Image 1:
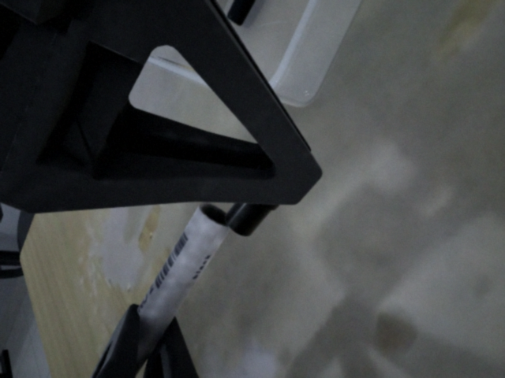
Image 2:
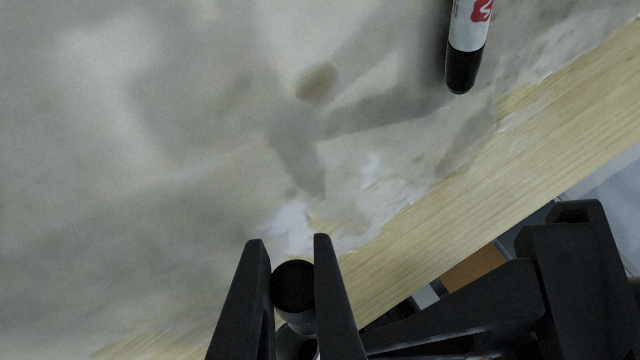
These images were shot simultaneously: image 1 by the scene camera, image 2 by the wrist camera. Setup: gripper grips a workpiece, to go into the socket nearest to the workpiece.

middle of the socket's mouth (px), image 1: (216, 214)
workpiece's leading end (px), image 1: (238, 225)
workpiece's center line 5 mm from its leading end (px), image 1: (245, 215)
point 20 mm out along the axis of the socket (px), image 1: (245, 168)
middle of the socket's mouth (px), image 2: (295, 345)
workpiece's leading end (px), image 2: (307, 314)
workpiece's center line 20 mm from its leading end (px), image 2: (297, 290)
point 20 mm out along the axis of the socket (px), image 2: (271, 328)
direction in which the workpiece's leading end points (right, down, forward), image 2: [0.11, 0.51, 0.85]
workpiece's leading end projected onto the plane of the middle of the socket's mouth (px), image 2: (309, 315)
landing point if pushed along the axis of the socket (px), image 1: (236, 227)

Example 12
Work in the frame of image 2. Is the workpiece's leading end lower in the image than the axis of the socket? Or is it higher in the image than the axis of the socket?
higher

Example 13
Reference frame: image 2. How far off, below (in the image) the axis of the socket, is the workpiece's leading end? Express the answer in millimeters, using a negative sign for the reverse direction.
-8

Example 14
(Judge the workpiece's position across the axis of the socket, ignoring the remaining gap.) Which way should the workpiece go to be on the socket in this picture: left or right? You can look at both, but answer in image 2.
left

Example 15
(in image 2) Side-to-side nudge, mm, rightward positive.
-4 mm

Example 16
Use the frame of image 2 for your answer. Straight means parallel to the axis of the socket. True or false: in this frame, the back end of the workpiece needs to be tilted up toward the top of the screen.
False

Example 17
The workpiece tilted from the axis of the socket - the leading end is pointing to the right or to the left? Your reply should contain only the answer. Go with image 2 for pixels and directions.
left

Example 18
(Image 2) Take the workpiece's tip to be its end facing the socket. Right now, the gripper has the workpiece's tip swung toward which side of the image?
Left

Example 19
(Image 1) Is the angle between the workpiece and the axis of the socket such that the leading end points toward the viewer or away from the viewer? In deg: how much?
away, 7 degrees

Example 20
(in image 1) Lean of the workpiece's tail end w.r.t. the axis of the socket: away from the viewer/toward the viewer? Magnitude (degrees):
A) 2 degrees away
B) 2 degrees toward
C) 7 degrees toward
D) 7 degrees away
C
